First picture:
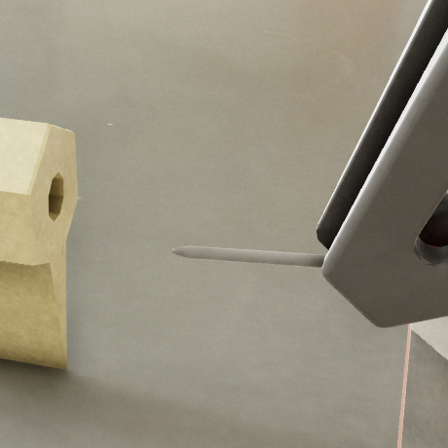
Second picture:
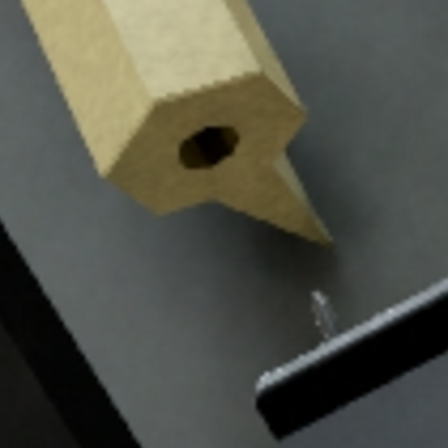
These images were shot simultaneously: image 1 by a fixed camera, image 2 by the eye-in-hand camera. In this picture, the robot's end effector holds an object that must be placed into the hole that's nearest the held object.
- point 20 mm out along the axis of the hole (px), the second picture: (272, 276)
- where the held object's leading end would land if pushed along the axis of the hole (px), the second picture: (250, 166)
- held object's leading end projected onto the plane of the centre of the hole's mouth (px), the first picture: (61, 235)
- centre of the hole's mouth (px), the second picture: (208, 147)
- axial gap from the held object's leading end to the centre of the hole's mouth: 20.1 mm
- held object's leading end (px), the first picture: (172, 251)
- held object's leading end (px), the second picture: (314, 291)
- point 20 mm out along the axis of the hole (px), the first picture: (170, 212)

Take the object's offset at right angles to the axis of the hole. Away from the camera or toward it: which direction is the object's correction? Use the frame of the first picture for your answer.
Toward the camera.

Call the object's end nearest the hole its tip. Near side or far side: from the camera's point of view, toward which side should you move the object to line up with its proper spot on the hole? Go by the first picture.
Near side
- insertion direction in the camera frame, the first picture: [-0.96, -0.17, 0.20]

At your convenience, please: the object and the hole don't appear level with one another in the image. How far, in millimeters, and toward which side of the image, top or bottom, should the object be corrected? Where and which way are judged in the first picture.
Toward the top, 6.3 mm

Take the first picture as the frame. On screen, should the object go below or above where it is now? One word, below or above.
above

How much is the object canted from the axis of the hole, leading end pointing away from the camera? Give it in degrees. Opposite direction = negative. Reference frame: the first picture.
4

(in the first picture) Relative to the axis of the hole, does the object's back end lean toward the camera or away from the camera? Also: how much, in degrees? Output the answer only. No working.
4° toward
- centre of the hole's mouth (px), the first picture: (56, 196)

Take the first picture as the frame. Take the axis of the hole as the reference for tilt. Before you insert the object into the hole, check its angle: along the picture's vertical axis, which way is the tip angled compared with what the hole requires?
Down
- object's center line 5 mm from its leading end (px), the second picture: (329, 323)
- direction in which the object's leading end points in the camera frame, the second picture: [-0.40, -0.74, 0.54]
